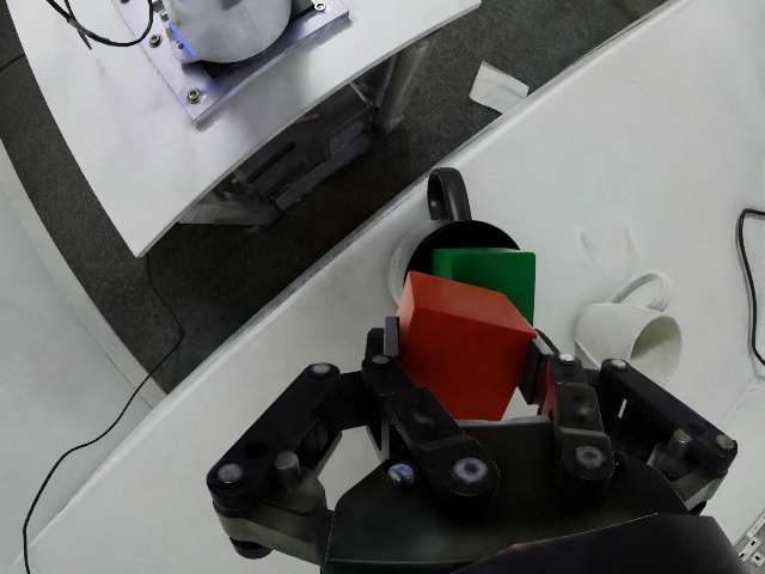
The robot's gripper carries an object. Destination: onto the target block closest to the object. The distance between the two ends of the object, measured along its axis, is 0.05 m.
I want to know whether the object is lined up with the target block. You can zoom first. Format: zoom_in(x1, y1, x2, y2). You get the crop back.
zoom_in(330, 160, 650, 480)
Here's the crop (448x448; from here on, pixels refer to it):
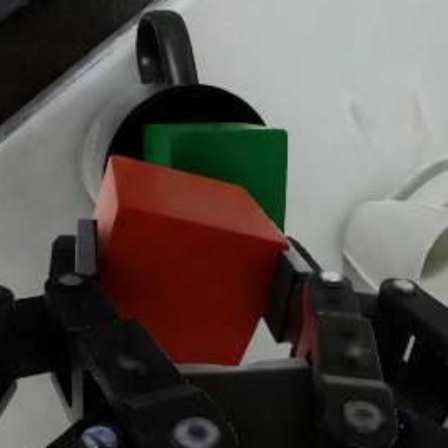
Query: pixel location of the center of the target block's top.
[232, 194]
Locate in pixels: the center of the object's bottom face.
[159, 233]
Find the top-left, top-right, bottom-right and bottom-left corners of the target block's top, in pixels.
[171, 131], [289, 129], [284, 250], [170, 260]
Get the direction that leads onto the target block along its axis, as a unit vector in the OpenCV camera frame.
[-0.09, -0.16, 0.98]
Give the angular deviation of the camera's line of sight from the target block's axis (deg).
24.9°
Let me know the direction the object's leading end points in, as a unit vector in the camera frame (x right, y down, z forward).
[0.02, -0.31, 0.95]
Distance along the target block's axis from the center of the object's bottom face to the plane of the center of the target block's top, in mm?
10.5 mm
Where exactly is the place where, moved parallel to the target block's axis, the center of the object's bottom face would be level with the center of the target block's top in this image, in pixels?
[152, 225]
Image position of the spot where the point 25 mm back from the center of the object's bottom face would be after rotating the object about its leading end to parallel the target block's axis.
[178, 253]
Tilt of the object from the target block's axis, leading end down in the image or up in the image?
up
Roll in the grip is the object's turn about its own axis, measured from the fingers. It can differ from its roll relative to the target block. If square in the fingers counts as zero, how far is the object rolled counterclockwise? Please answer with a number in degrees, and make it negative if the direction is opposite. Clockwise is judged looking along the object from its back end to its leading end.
-13.3
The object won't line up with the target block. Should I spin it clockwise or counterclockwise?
Spin it 14.9° counterclockwise.
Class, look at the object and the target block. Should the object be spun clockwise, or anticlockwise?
anticlockwise
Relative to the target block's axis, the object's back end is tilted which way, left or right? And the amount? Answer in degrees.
left, 6.6°
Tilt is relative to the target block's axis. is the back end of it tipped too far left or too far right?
left
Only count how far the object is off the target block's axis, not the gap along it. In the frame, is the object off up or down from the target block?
down
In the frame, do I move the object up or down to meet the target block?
up
